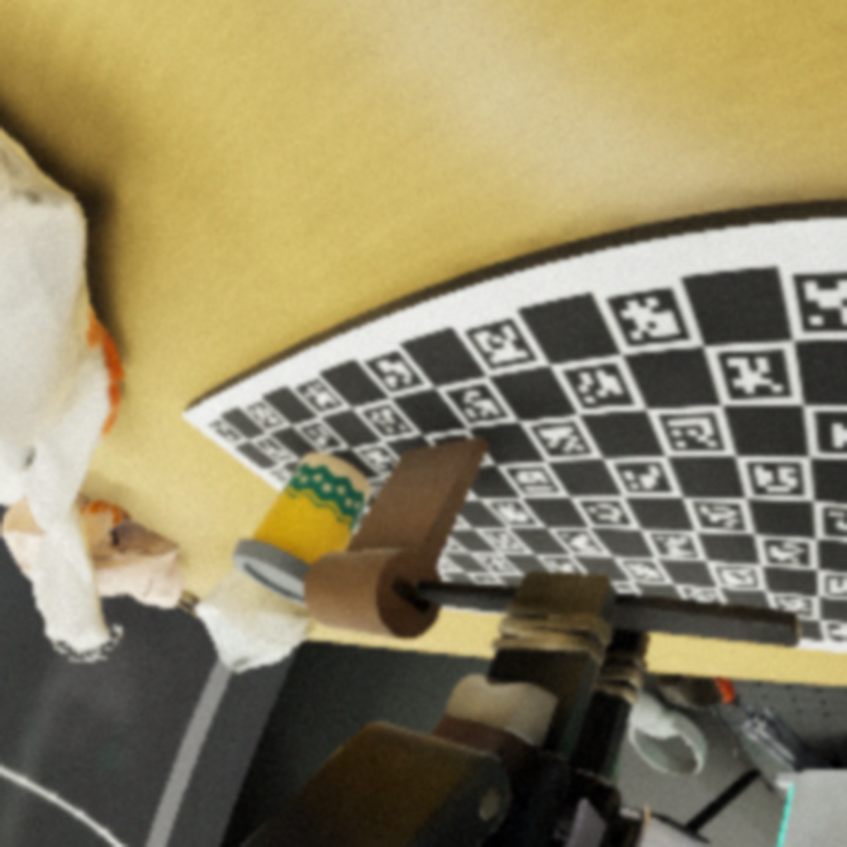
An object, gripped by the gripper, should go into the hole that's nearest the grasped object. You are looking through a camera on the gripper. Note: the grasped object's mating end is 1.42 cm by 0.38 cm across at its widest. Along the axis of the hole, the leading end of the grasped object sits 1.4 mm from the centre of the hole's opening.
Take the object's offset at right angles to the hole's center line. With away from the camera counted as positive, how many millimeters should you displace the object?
-5 mm
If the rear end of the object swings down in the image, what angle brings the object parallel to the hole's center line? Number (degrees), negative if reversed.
-1
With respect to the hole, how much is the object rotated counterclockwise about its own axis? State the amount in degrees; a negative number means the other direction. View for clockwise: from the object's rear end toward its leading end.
7
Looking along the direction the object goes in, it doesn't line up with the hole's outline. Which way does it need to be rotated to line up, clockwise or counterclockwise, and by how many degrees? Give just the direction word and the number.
clockwise 7
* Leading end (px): (426, 593)
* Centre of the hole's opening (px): (411, 594)
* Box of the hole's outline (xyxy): [390, 573, 431, 614]
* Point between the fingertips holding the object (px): (589, 603)
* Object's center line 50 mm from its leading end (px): (569, 607)
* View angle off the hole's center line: 40 degrees
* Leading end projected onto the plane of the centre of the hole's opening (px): (423, 592)
